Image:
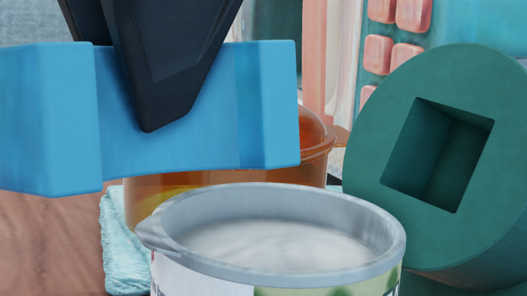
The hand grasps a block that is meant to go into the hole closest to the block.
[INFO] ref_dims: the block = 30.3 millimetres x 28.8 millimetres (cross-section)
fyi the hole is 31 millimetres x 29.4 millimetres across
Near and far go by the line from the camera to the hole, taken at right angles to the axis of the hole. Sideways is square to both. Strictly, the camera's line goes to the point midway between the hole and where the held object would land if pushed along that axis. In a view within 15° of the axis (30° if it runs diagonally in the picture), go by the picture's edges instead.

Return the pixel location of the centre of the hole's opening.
(434, 152)
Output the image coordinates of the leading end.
(260, 103)
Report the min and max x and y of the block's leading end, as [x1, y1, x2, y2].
[220, 39, 303, 165]
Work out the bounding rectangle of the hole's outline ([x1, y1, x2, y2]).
[378, 96, 496, 214]
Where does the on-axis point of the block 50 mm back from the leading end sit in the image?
(68, 116)
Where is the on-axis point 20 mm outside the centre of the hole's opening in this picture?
(395, 131)
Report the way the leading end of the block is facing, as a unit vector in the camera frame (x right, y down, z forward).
[0.76, -0.10, 0.65]
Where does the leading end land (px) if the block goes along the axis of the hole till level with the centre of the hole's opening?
(422, 182)
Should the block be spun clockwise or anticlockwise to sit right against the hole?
clockwise
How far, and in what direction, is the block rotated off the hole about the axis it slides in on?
13 degrees counterclockwise
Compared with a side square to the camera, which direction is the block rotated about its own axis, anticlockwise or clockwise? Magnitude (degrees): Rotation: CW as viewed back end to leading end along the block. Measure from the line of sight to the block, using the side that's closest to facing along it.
Clockwise, 2 degrees
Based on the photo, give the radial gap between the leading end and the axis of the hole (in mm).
10 mm
